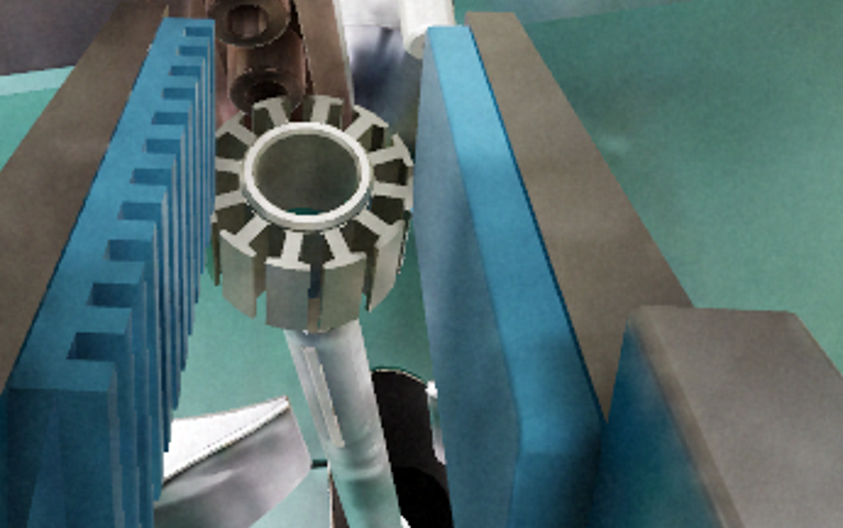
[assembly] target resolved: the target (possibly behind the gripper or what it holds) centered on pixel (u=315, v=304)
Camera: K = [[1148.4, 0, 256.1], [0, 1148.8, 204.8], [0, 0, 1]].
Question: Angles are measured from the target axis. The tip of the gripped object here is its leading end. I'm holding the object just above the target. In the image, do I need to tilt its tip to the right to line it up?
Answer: Yes

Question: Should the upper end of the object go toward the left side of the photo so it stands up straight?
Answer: Yes
